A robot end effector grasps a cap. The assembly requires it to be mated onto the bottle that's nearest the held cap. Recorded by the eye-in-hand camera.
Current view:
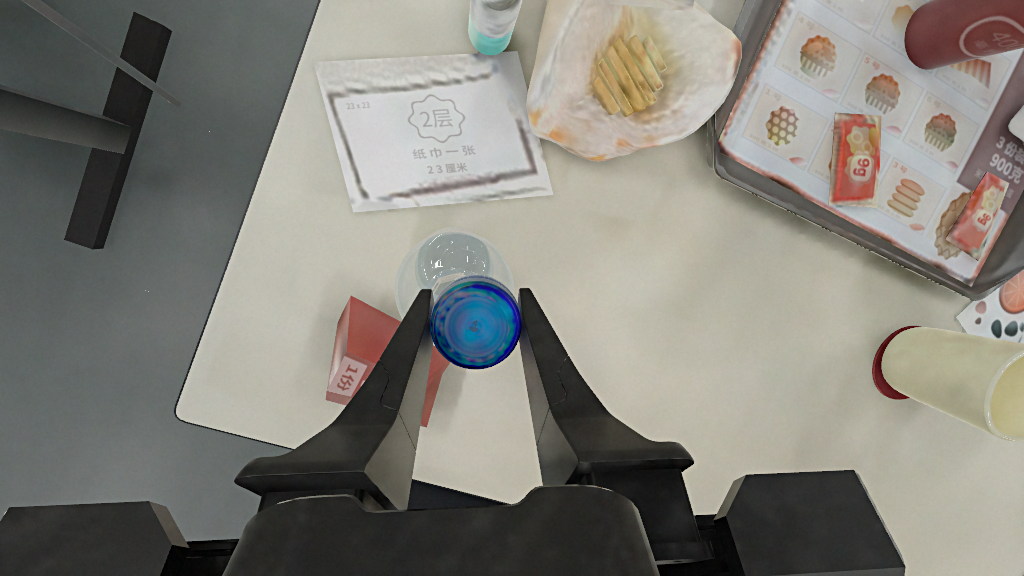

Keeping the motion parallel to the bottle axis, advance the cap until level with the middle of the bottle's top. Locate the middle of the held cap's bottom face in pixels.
[471, 297]

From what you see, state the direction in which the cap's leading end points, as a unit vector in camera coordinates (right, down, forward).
[-0.08, -0.17, 0.98]

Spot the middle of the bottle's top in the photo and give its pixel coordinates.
[456, 304]

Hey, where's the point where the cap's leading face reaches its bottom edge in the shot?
[477, 357]

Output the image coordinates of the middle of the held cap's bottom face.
[476, 316]

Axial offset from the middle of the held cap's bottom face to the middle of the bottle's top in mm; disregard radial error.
Unclear when looking along the axis: roughly 23 to 43 mm. A look from the side would help.

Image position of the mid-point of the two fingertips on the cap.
[470, 296]

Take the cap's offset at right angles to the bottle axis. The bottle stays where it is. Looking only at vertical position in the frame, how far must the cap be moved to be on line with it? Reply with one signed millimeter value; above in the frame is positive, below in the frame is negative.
-3 mm

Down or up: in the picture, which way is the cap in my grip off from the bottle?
up

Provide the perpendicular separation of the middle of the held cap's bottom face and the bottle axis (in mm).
8 mm

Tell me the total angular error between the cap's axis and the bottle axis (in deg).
4°
